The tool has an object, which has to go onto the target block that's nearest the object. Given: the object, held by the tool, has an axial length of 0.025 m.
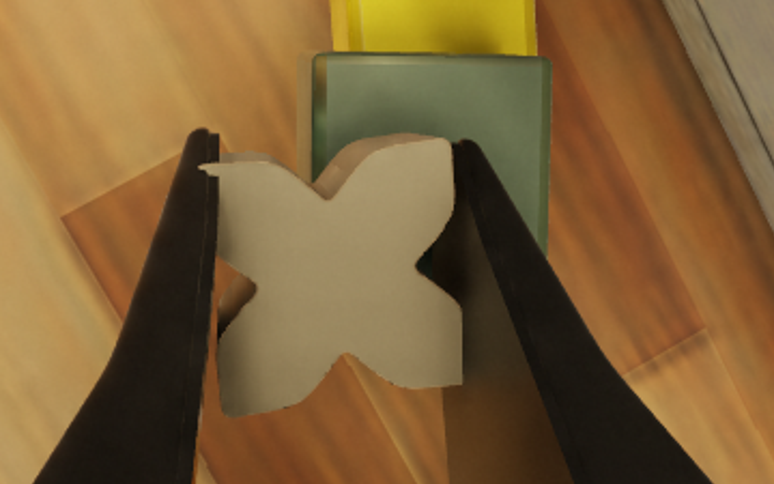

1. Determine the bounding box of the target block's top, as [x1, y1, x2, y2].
[311, 51, 556, 298]
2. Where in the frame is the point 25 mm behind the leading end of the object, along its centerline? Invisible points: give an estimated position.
(337, 277)
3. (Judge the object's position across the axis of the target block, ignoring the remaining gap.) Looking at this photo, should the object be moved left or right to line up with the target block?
It should be moved right.
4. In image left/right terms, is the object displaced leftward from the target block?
Yes
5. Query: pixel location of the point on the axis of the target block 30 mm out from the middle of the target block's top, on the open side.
(486, 209)
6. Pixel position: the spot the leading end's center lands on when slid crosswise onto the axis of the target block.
(441, 180)
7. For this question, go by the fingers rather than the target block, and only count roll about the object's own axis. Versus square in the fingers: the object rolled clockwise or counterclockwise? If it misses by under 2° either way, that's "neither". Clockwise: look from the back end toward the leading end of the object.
counterclockwise
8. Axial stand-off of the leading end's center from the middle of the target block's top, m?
Can't tell exactly when looking along the axis: about 0.0000 to 0.0140 m. A look from the side would settle it.
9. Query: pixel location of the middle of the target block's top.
(434, 176)
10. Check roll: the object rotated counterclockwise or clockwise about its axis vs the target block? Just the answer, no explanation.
counterclockwise
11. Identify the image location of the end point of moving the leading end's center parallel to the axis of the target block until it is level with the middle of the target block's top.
(315, 242)
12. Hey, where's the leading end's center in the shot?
(318, 248)
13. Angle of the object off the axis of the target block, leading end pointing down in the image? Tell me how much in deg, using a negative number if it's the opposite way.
3
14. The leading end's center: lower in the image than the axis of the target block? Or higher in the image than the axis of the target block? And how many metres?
lower, 0.0077 m
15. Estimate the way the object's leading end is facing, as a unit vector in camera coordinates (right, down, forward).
[-0.17, -0.07, 0.98]
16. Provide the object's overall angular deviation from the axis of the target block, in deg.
3°
